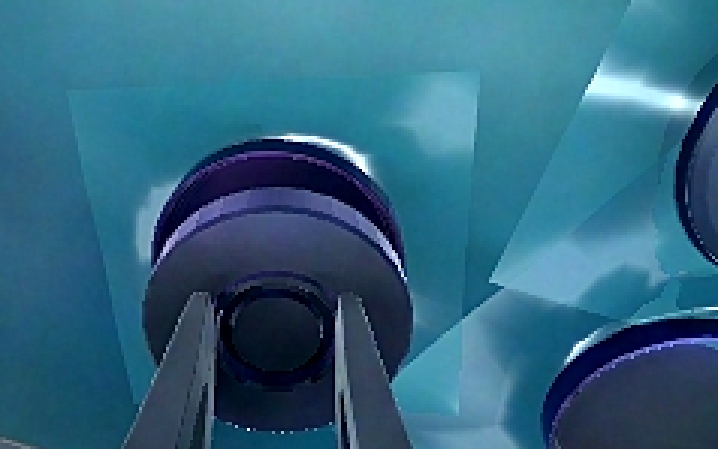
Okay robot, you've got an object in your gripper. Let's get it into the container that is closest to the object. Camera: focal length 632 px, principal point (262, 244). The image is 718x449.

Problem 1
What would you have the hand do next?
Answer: Swing the object's rear end 5° to the left, pivoting on its leading end. Shift the object 2.0 mm to the left and 1.9 mm away from the viewer. Then push it straight in.

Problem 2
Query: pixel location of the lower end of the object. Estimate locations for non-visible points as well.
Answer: (277, 301)

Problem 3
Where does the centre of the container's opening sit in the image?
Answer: (275, 272)

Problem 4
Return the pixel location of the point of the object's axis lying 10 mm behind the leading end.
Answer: (276, 327)

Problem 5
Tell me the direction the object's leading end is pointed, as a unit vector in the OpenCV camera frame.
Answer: [0.04, -0.45, 0.89]

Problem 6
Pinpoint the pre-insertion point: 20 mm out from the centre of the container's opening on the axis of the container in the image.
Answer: (264, 318)

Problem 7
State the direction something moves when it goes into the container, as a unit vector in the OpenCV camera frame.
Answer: [0.13, -0.45, 0.88]

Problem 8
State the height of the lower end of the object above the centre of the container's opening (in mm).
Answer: 15.1

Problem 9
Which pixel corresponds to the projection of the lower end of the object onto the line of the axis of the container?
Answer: (267, 306)

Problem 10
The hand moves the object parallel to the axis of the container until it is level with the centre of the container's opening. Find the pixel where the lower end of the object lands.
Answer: (284, 267)
